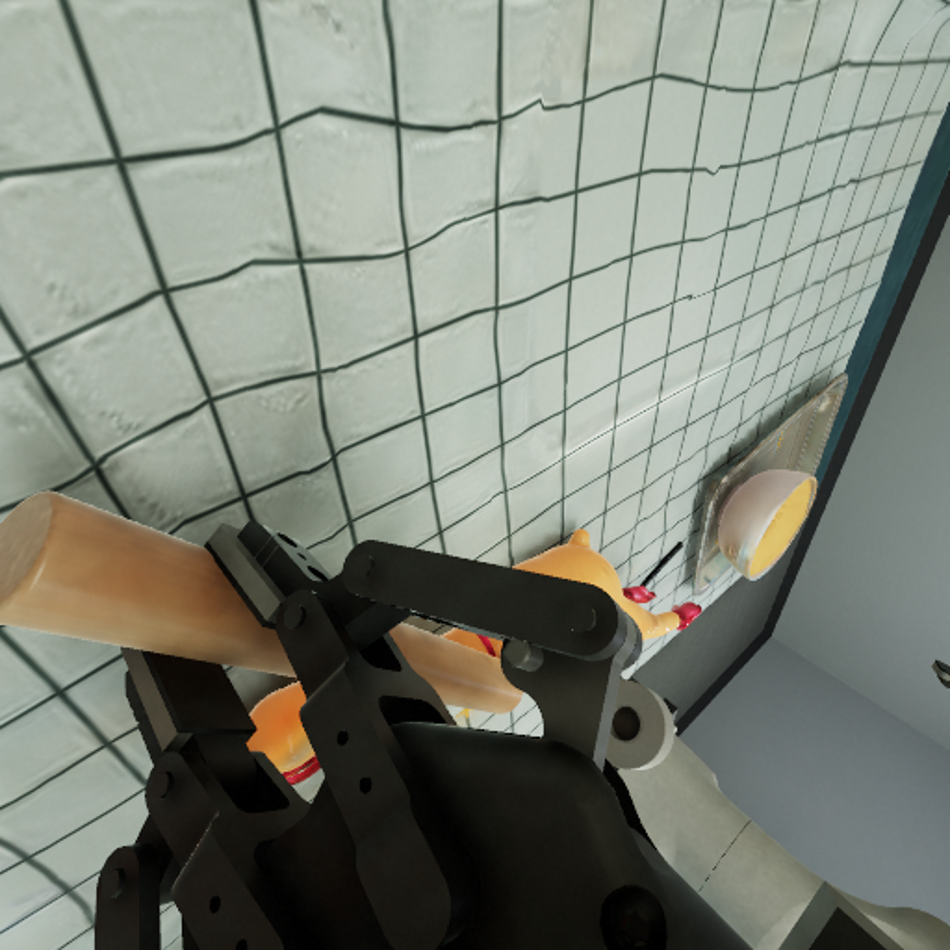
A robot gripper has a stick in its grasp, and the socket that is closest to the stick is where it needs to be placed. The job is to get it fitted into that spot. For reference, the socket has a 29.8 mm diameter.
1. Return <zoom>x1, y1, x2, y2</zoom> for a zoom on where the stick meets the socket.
<zoom>280, 470, 690, 880</zoom>
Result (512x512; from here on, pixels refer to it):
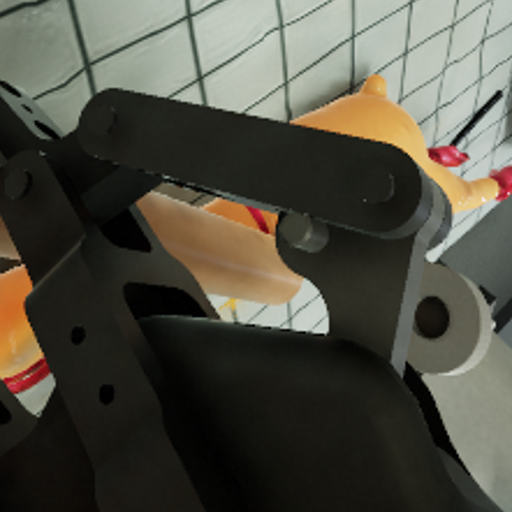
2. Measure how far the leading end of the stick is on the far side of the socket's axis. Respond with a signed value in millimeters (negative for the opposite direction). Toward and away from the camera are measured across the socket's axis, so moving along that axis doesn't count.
-2
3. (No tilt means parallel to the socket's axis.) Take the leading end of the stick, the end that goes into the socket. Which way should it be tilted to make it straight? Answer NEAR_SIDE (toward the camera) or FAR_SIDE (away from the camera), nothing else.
NEAR_SIDE
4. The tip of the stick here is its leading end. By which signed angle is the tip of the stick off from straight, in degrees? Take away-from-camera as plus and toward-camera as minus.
+3°
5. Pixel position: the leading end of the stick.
x=276, y=271
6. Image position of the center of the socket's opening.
x=428, y=316
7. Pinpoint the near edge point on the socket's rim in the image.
x=449, y=321
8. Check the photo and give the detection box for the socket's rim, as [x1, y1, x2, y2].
[407, 293, 449, 339]
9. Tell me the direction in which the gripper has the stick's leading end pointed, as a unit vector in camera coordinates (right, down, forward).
[0.45, 0.42, 0.78]
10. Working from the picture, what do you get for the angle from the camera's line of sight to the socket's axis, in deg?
16°
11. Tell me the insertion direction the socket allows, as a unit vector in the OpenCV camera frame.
[0.49, 0.43, 0.76]
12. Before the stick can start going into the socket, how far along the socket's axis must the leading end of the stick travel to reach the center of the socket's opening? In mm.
Can't tell exactly from this far: roughly 226 to 281 mm. A closer look would settle it.
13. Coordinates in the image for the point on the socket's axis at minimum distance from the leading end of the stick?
x=271, y=274
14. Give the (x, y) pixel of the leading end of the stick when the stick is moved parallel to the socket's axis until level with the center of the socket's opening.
x=431, y=314
